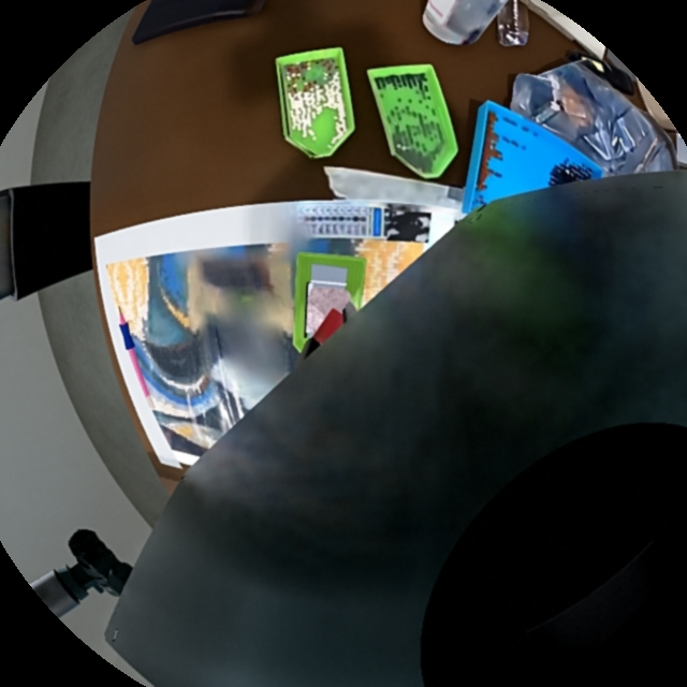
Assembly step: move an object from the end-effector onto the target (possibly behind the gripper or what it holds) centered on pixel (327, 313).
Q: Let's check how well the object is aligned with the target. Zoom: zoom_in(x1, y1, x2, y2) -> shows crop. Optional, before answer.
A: zoom_in(270, 260, 390, 380)
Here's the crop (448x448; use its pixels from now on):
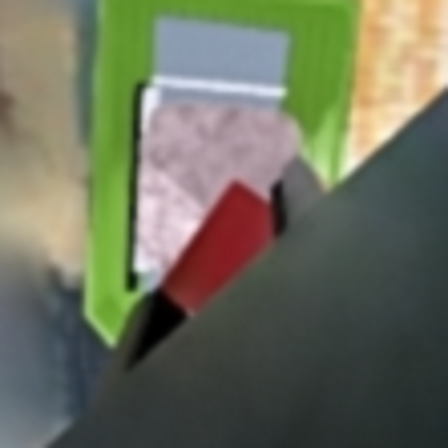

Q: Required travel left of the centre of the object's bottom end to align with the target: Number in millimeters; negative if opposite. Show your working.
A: Leading end at (254, 274), target at (215, 199)
Gap along the axis ≈ 33.9 mm
Pushed straight on, it lands at (267, 204)
Its miss has a component of 51.3 px right
Scale that way ≈ 5.22 px/mm
Offset = 51.3 / 5.22 = 9.8 mm
Answer: +9.8

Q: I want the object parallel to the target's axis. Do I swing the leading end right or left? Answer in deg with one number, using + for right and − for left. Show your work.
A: Leading end at (254, 274)
10 mm back along its center line: (255, 294)
If it were straight, that would be at (250, 299)
The difference has a component of 3.4 px right
At about 6.58 px/mm, that's 3.4 / 6.58 = 0.5 mm
Its back end leans asin(0.5 / 10) = 3° that way, so its leading end points left
Answer: +3

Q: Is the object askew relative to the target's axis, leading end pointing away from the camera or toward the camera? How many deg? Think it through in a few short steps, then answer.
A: Leading end at (254, 274)
10 mm back along its center line: (255, 294)
If it were straight, that would be at (250, 299)
The difference has a component of 6.3 px toward the camera
At about 5.93 px/mm, that's 6.3 / 5.93 = 1.1 mm
Its back end leans asin(1.1 / 10) = 6° that way, so its leading end points away from the camera
Answer: away, 6 degrees
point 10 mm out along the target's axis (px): (209, 216)
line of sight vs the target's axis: 20 degrees
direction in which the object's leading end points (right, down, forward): [-0.02, -0.34, 0.94]
